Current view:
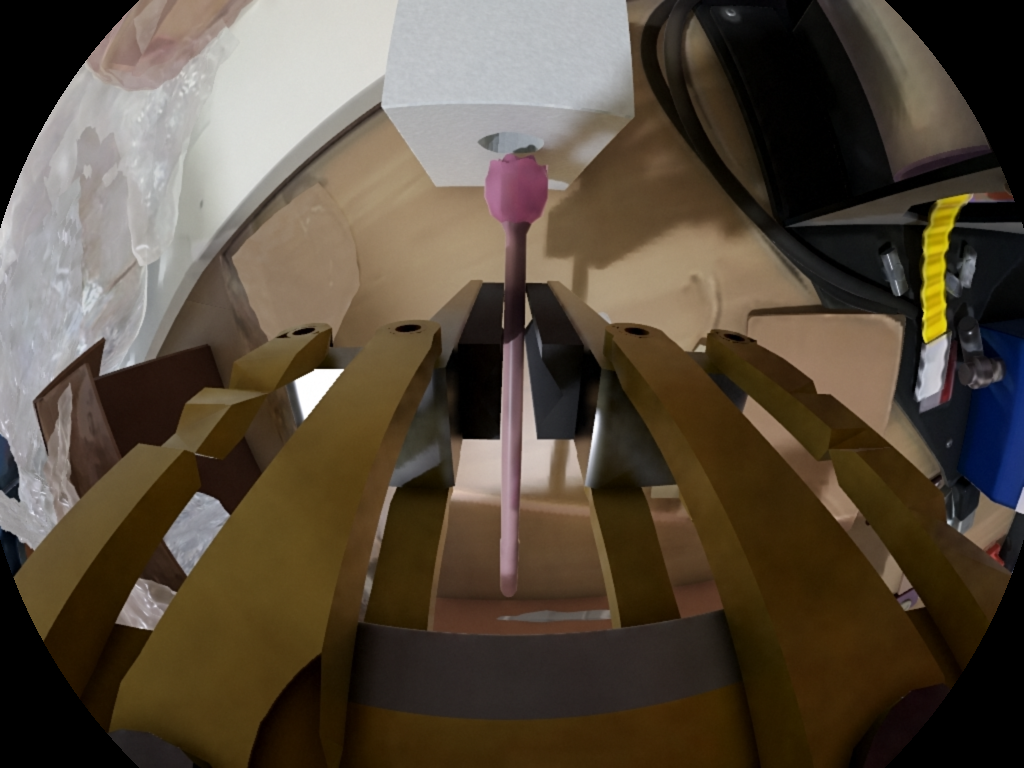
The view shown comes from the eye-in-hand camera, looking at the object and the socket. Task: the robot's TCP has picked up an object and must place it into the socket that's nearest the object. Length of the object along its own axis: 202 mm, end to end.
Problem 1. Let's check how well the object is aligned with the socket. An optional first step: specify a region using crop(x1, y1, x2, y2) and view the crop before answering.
crop(330, 50, 670, 390)
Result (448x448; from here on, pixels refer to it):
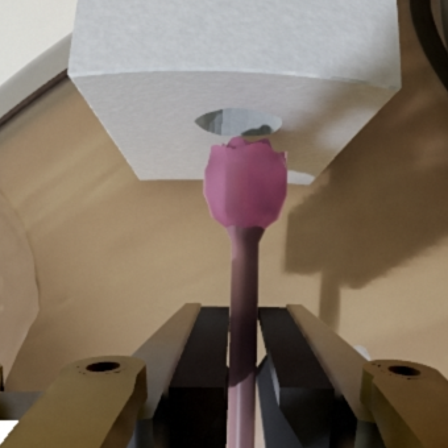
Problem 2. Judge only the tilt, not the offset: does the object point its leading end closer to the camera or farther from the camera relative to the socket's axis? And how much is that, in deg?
closer, 5 degrees
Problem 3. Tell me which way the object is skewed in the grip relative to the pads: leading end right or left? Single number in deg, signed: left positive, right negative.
0
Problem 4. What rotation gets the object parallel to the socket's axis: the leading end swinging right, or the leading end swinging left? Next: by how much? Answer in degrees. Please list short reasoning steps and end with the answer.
Leading end at [247, 141]
50 mm back along its center line: [243, 336]
If it were straight, that would be at [241, 339]
The difference has a component of 2.4 px right
At about 3.99 px/mm, that's 2.4 / 3.99 = 0.6 mm
Its back end leans asin(0.6 / 50) = 1° that way, so its leading end points left
Final answer: right, 1 degree
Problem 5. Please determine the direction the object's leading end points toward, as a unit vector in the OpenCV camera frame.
[0.02, -0.93, -0.38]
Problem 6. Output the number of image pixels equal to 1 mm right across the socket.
4.1
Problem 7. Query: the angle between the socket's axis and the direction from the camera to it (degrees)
70 degrees
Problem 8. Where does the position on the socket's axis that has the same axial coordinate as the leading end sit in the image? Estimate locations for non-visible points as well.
[238, 139]
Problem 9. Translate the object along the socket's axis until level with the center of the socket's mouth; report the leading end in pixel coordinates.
[247, 125]
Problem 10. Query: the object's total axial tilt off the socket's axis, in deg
5 degrees
